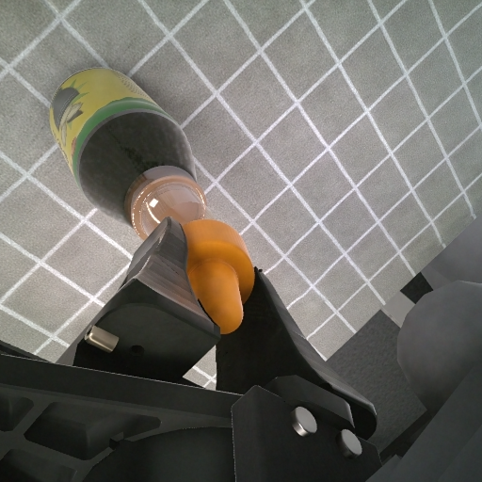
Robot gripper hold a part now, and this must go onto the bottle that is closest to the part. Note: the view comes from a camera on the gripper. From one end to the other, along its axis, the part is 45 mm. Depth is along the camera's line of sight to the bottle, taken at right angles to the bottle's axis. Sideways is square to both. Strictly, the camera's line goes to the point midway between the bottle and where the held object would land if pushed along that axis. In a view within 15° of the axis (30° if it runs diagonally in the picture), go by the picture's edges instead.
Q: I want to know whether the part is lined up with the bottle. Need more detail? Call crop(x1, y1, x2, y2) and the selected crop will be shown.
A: crop(120, 90, 370, 340)
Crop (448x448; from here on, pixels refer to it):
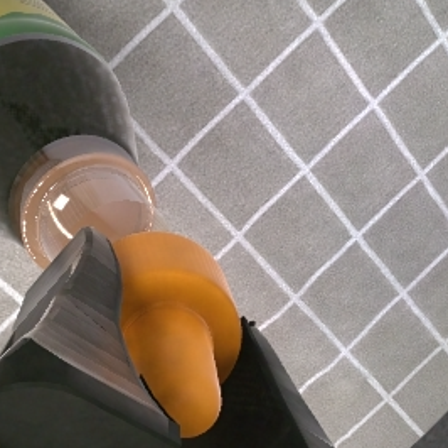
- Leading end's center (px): (150, 303)
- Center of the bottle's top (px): (94, 224)
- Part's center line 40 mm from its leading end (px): (186, 404)
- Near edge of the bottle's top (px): (64, 183)
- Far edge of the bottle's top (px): (123, 263)
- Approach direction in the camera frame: [-0.42, -0.47, 0.77]
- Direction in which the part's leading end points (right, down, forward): [-0.21, -0.38, 0.90]
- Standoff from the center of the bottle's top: 31.4 mm
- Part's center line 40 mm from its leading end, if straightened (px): (237, 421)
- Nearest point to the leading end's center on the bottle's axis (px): (146, 294)
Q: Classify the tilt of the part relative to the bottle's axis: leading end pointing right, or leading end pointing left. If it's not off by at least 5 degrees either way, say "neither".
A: Right
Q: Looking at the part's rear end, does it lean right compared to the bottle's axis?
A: No
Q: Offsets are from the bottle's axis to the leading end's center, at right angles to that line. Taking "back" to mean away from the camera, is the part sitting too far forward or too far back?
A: too far back
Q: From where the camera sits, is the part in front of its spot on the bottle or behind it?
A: behind
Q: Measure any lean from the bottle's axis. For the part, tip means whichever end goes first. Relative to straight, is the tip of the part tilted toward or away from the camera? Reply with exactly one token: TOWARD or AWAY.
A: AWAY
